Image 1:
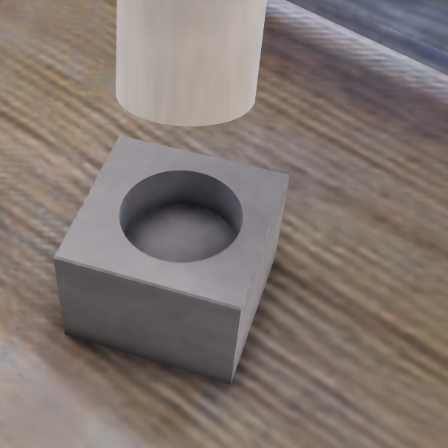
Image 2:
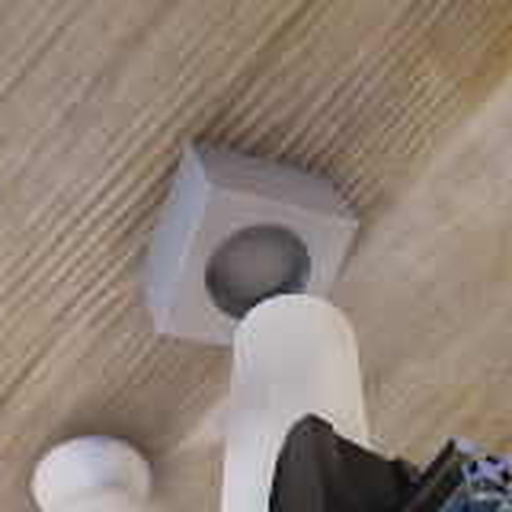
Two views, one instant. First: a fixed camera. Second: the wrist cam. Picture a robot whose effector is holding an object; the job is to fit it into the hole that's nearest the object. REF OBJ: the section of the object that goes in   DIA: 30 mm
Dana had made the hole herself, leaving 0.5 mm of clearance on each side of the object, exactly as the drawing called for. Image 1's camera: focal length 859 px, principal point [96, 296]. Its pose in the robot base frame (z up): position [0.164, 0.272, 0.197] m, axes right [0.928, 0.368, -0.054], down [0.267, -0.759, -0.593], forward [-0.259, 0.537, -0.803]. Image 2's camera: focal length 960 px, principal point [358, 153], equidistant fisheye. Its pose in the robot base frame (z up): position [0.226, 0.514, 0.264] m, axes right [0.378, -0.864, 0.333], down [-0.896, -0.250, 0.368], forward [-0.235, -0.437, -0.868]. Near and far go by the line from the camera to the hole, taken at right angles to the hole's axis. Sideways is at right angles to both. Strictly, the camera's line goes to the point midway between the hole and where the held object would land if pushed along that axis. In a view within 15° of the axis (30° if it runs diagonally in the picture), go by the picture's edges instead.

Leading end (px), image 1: [185, 94]
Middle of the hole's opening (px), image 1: [180, 214]
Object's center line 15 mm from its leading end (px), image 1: [189, 27]
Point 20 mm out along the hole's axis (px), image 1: [182, 157]
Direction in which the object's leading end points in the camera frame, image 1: [0.00, 0.79, 0.62]
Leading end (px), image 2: [295, 346]
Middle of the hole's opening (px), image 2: [258, 273]
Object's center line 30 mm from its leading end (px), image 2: [296, 415]
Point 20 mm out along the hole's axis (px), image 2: [277, 309]
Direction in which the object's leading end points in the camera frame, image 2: [-0.07, -0.33, 0.94]
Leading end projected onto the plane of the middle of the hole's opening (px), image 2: [257, 274]
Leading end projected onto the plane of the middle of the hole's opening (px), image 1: [180, 213]
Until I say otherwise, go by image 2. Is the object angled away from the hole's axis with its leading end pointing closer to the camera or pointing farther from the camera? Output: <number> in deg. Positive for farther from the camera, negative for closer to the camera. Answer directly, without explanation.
9
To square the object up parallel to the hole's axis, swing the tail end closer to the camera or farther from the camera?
Farther
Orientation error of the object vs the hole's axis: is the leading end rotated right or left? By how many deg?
Right, 13 degrees
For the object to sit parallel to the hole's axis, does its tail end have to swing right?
Yes
